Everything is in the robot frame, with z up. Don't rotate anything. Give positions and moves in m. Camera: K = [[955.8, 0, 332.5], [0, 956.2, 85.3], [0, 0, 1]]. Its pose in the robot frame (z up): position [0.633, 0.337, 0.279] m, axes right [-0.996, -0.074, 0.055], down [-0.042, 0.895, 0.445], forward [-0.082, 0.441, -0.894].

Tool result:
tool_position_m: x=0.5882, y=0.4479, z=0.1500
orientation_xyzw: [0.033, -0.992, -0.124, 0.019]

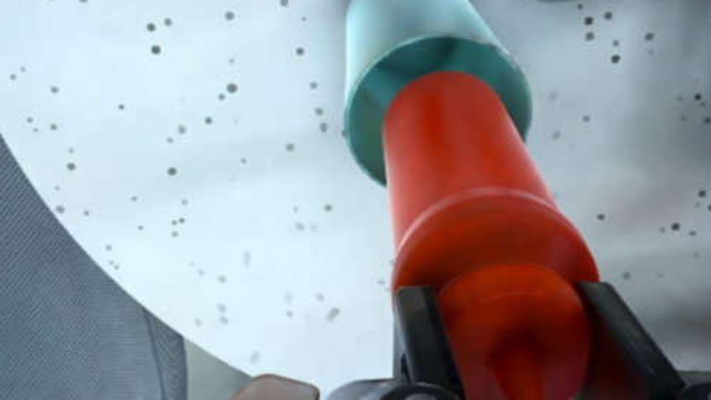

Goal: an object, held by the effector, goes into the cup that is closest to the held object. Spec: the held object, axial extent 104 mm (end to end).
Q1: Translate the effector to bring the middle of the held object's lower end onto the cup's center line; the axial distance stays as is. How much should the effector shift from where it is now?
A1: x=0.0007, y=0.0002, z=0.0000
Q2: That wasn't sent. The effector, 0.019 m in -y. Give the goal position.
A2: x=0.5882, y=0.4289, z=0.1500
